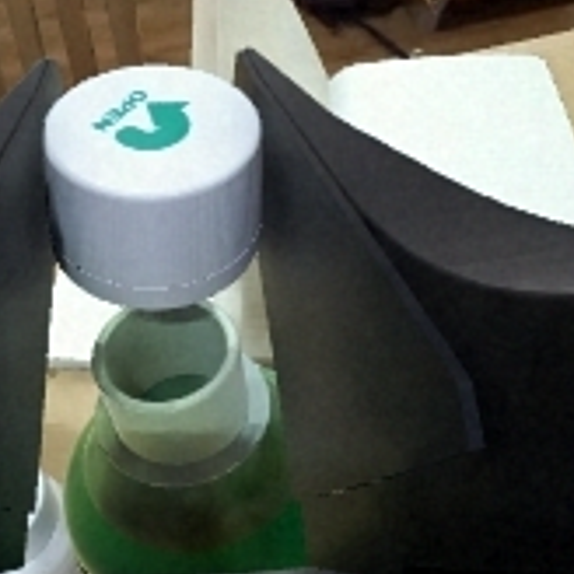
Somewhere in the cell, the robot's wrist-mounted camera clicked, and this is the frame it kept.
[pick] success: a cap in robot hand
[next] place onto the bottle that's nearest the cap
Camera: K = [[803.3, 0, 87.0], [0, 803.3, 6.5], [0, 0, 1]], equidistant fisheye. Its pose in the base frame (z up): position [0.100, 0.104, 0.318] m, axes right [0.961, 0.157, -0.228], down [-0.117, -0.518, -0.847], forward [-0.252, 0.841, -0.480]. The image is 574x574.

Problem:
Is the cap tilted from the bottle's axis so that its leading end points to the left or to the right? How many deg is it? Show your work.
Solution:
Leading end at (155, 231)
20 mm back along its center line: (151, 125)
If it were straight, that would be at (128, 130)
The difference has a component of 23.3 px to the right
At about 7.49 px/mm, that's 23.3 / 7.49 = 3.1 mm
Its top leans asin(3.1 / 20) = 9° that way, so its leading end points to the left
=> 9° left
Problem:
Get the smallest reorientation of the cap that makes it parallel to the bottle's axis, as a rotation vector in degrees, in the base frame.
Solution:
[2, -9, 0]
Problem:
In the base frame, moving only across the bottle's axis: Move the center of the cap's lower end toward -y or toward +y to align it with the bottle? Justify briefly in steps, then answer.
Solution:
Move to the right ≈ -3.6 mm, along [0.96, 0.30, 0.00]
Move further from the camera ≈ -2.8 mm, along [-0.30, 0.96, 0.00]
y: -3.6 × 0.3 + -2.8 × 0.96 = -3.8 mm
=> -y
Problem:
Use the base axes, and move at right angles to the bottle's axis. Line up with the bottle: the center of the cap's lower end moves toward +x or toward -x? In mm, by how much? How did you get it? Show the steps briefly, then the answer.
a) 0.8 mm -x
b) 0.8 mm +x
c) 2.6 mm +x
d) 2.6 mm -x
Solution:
Move to the right ≈ -3.6 mm, along [0.96, 0.30, 0.00]
Move further from the camera ≈ -2.8 mm, along [-0.30, 0.96, 0.00]
x: -3.6 × 0.96 + -2.8 × -0.3 = -2.6 mm
=> d
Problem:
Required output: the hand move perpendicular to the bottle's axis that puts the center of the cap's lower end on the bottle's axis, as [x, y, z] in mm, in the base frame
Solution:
[-2.6, -3.7, 0.0]
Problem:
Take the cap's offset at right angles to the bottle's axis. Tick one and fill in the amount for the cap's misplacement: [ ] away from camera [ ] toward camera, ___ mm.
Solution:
Away from camera, 2.8 mm
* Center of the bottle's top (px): (163, 349)
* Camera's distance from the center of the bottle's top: 13.9 cm
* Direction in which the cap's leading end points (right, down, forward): [0.07, 0.88, 0.48]
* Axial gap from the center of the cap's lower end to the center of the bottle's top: 25.4 mm
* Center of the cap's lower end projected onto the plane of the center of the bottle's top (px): (180, 331)
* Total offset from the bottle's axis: 4.5 mm
